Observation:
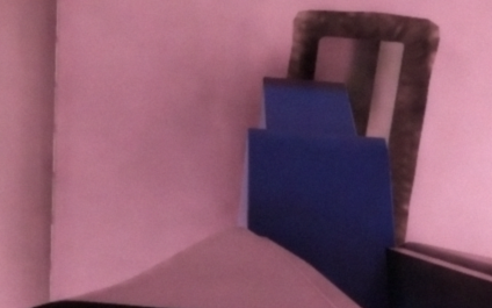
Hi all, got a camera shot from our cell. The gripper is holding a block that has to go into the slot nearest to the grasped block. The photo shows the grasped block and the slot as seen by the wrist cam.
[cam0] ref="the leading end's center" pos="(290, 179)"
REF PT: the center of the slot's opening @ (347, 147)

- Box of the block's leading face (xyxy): [241, 76, 345, 270]
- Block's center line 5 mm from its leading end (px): (294, 214)
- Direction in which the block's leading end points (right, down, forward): [-0.01, -0.49, 0.87]
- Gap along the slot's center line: 3.3 mm
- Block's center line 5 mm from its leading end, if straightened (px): (296, 206)
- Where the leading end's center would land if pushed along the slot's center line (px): (287, 162)
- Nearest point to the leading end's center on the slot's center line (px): (353, 163)
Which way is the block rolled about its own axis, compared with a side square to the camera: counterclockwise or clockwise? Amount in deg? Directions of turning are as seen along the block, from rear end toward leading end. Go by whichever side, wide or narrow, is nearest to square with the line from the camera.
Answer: Clockwise, 11°
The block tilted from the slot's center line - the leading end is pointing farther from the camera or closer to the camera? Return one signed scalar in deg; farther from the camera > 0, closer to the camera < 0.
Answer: -7
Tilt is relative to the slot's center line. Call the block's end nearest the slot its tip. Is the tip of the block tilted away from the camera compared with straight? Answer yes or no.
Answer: no
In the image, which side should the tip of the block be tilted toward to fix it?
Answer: Left
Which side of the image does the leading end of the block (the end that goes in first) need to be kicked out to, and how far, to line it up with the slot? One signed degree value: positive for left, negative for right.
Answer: 4°
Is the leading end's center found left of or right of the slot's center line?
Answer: Left
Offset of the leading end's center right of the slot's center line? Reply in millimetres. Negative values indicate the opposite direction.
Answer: -5.3
